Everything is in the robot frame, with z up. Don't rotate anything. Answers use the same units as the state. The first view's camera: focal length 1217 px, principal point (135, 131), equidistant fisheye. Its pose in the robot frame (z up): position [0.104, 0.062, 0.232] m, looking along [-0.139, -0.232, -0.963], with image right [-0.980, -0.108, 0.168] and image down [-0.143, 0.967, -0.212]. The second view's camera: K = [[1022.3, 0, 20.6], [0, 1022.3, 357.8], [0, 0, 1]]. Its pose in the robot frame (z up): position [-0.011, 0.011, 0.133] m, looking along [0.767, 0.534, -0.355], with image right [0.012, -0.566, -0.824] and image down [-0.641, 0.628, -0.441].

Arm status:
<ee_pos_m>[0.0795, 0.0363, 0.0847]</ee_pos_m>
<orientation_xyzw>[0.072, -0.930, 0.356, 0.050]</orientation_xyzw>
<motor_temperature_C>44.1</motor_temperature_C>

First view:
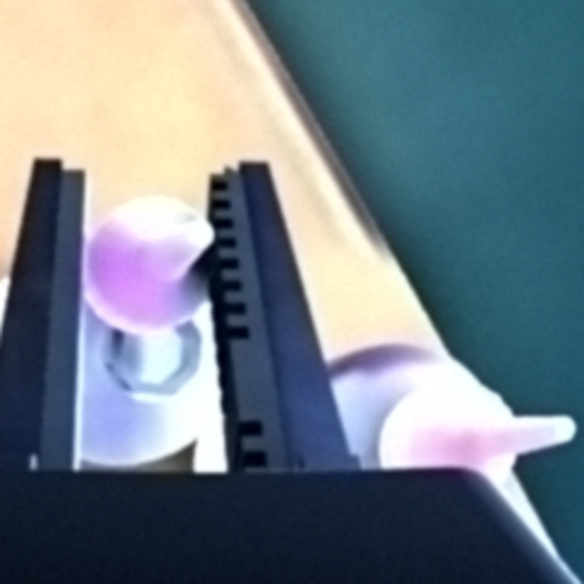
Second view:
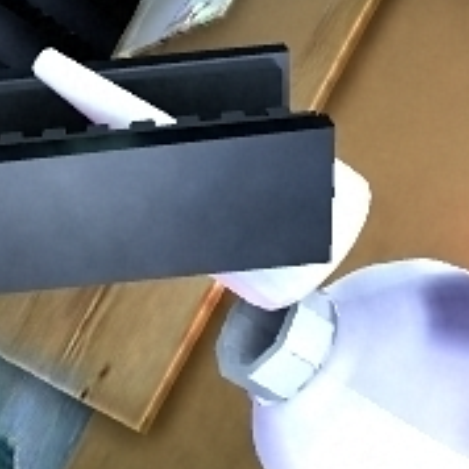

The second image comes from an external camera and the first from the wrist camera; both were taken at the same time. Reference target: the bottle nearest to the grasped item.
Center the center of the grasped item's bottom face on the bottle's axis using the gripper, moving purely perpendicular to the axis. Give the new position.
[0.0763, 0.0460, 0.0847]
